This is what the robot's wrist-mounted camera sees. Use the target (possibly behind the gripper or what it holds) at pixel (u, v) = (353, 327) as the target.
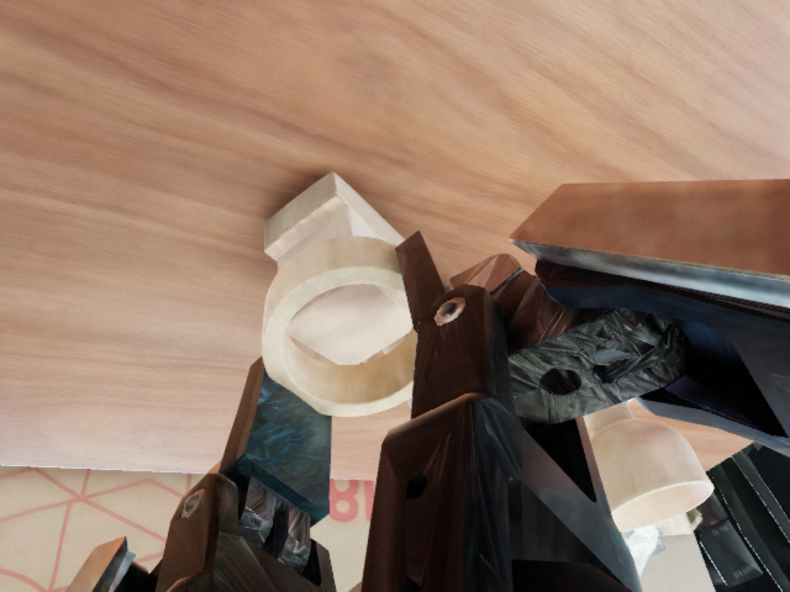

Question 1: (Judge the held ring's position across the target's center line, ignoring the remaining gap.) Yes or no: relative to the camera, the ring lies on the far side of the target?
No

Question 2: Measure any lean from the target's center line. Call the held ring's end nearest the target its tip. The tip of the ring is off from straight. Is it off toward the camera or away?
away

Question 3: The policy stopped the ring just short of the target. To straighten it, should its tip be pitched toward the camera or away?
Its tip should be pitched toward the camera.
